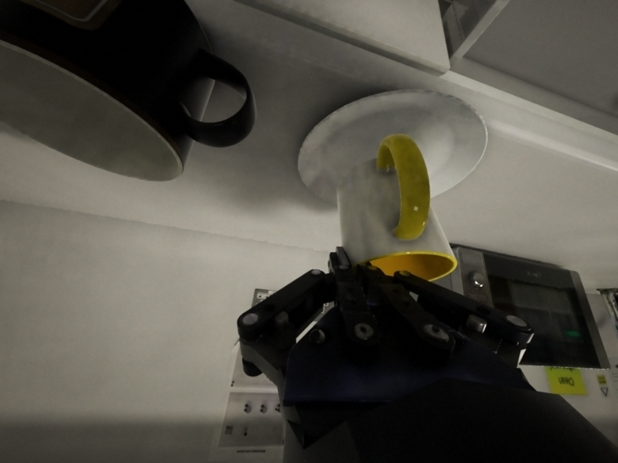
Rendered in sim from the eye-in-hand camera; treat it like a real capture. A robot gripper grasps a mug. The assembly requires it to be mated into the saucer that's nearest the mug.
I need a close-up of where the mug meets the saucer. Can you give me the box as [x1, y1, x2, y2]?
[220, 0, 600, 380]
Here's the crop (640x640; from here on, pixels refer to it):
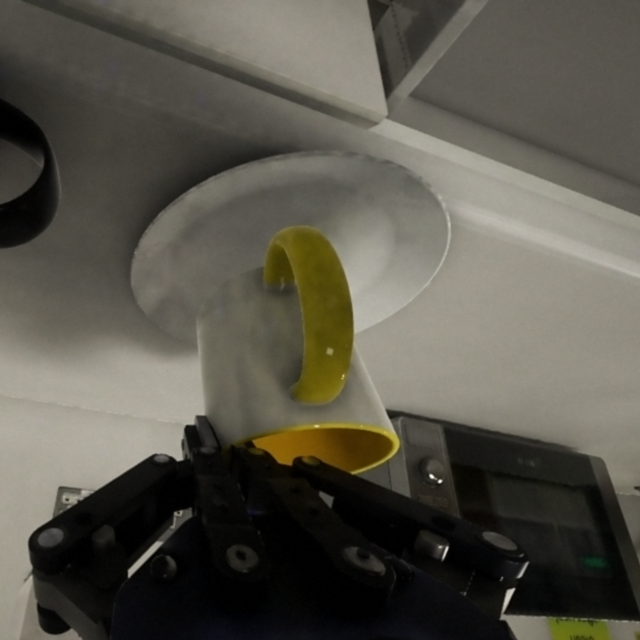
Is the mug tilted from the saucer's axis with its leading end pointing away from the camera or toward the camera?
Away
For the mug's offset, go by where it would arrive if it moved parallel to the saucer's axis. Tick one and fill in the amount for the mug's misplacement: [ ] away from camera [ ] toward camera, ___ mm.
Toward camera, 14 mm
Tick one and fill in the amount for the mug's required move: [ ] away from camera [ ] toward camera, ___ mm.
Away from camera, 14 mm
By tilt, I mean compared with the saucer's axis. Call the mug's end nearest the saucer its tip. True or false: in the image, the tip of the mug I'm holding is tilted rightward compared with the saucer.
False
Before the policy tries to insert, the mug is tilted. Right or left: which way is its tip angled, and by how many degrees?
Left, 10 degrees
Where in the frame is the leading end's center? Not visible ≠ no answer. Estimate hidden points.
(259, 316)
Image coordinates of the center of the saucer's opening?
(264, 292)
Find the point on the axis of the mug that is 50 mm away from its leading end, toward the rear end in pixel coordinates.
(276, 383)
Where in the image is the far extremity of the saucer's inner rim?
(264, 350)
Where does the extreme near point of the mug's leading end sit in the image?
(256, 265)
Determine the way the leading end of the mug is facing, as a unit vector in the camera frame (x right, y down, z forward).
[0.01, -0.85, 0.53]
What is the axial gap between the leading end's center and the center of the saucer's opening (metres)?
0.028 m
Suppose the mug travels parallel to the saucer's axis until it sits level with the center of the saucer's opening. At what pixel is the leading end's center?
(259, 280)
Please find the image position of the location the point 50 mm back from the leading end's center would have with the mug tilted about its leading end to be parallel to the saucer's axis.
(260, 391)
